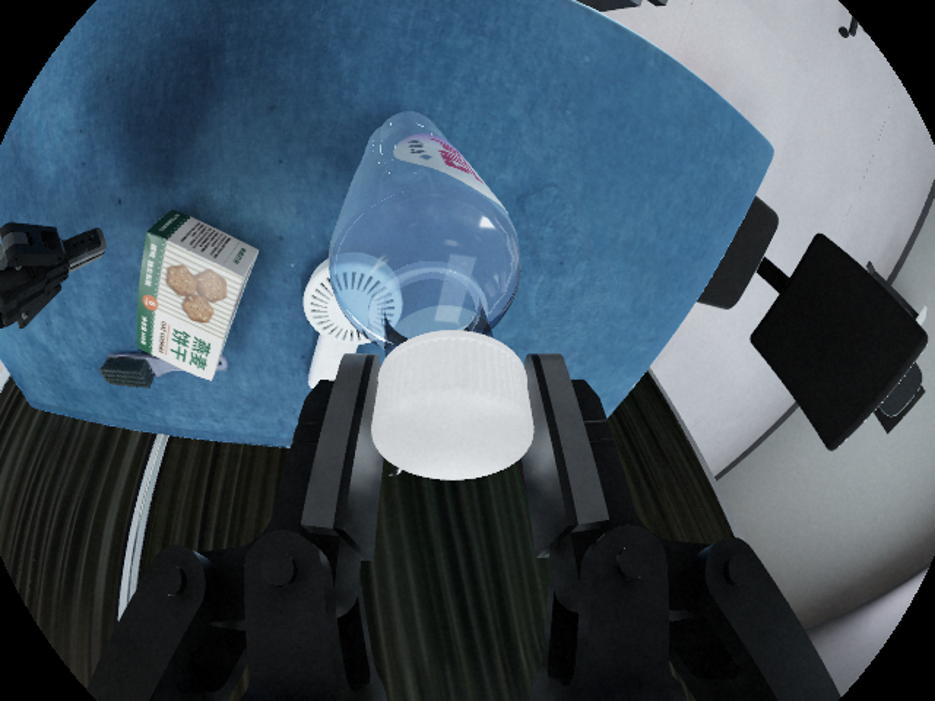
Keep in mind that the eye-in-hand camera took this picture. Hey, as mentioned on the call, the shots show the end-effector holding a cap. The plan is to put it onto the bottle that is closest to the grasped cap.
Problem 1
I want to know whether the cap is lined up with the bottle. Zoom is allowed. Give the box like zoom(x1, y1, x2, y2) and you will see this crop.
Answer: zoom(280, 210, 590, 520)
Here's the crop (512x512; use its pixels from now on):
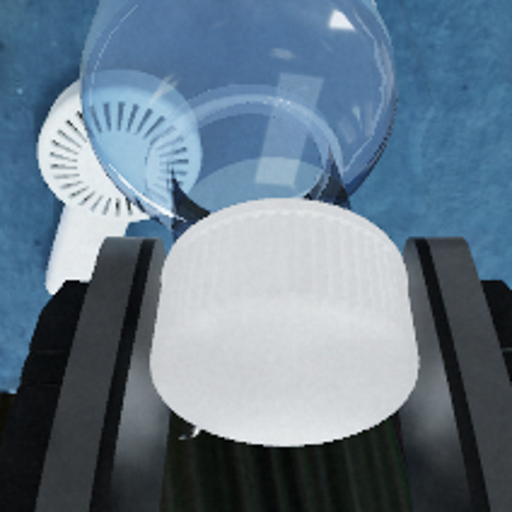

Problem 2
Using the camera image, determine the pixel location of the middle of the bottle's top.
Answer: (245, 182)

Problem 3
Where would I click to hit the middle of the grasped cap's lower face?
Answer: (284, 292)

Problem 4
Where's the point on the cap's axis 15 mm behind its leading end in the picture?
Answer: (284, 390)

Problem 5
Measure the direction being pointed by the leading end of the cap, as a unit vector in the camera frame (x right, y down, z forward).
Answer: [-0.03, -0.68, 0.73]

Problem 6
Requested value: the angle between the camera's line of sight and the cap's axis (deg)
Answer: 49 deg

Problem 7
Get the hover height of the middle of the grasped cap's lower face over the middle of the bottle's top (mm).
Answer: 22.7 mm

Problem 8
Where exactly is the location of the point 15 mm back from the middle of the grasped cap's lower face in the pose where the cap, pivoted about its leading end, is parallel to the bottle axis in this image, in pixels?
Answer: (304, 391)

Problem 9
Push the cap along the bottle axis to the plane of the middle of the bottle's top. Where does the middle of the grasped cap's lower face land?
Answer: (263, 182)

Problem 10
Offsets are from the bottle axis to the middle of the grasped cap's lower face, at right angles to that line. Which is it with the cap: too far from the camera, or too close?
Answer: Too far from the camera, 0.7 mm.

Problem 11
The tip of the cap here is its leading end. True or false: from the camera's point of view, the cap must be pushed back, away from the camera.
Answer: False

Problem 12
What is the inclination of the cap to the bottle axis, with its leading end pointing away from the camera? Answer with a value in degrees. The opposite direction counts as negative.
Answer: 2

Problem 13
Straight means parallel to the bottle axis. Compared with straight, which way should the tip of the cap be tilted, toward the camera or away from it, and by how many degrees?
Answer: Toward the camera, 2°

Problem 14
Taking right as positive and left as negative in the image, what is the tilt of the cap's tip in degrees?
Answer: 8°

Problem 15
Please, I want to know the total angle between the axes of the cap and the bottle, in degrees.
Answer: 9 deg
